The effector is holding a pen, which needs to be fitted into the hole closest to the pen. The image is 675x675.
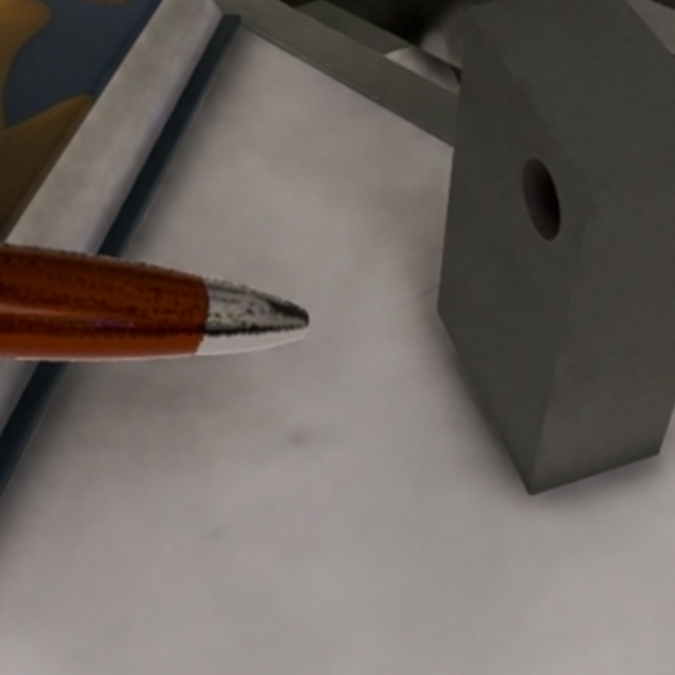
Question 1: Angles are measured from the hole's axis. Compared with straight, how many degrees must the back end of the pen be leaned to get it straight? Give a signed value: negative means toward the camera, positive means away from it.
+14°

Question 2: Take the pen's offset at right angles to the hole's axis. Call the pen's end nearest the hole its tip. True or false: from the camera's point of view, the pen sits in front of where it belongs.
False

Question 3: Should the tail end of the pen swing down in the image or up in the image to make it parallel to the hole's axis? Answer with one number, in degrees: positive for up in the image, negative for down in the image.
-17

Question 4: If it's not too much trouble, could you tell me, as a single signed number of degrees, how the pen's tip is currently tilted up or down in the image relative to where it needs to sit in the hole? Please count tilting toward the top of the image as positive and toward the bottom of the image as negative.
-17°

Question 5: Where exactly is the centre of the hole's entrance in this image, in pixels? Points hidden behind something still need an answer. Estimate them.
(541, 199)

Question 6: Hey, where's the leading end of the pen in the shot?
(304, 323)

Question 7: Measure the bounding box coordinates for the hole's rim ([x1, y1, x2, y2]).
[522, 157, 560, 241]

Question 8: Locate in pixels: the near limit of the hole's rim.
(557, 194)

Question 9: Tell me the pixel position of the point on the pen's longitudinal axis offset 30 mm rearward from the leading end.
(74, 305)

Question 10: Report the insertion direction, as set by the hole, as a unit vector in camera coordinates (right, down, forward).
[0.93, -0.19, 0.33]

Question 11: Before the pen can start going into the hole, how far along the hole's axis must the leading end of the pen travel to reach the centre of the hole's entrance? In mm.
35.1 mm

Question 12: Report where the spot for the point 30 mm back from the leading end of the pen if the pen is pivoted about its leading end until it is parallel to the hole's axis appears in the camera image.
(70, 383)

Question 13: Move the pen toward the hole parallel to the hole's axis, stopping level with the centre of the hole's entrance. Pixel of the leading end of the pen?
(543, 262)

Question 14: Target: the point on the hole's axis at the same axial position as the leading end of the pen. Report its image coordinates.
(296, 256)
